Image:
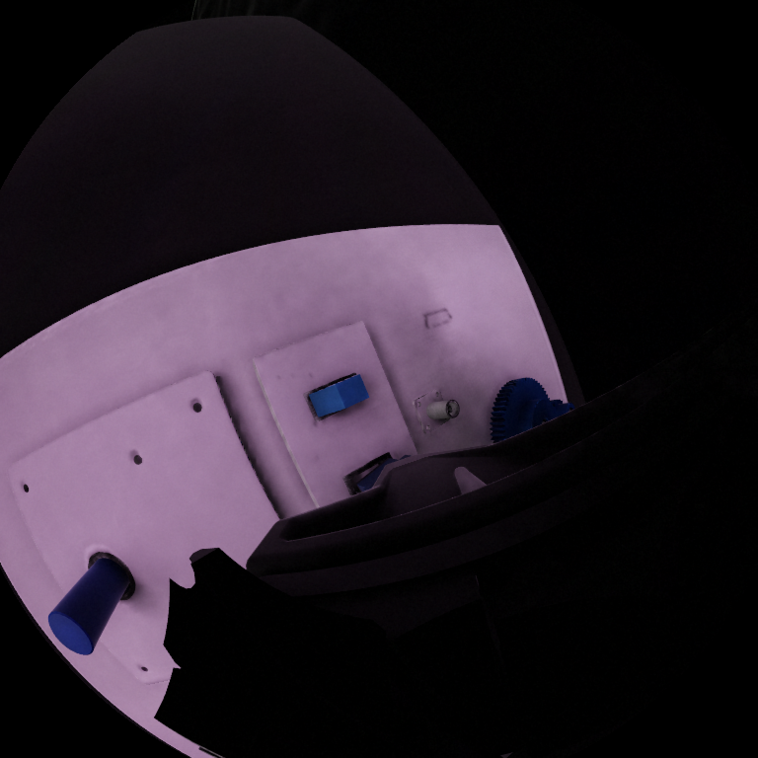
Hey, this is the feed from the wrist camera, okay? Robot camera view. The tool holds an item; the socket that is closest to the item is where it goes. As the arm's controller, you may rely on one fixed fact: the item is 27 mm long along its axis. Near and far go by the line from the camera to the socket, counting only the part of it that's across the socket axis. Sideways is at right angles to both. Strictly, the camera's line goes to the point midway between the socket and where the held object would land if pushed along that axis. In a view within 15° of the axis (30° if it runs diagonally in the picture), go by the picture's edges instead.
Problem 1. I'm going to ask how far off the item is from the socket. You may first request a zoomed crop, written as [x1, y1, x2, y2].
[310, 440, 410, 540]
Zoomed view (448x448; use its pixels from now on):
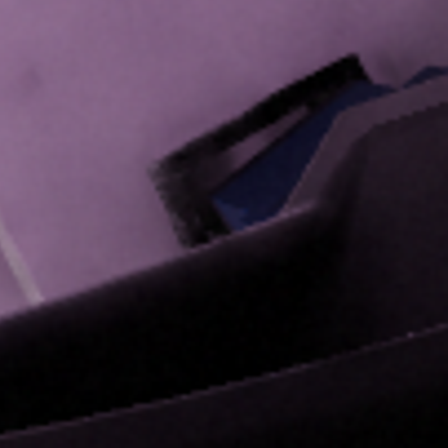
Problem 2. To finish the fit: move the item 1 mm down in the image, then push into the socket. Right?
Not yet. Tilt the item's tail end 2° closer to the camera, pivoting on its leading end. Then make that move, and guide it straight in.
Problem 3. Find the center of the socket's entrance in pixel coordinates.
[286, 174]
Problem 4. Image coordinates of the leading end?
[304, 174]
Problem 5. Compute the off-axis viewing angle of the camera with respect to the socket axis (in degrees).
28°
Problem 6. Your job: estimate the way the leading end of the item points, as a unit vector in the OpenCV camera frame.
[-0.49, 0.14, 0.86]
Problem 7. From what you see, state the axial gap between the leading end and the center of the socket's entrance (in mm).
3 mm
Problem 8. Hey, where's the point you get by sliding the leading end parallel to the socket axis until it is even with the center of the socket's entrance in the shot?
[289, 169]
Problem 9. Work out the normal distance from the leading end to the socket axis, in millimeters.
1 mm
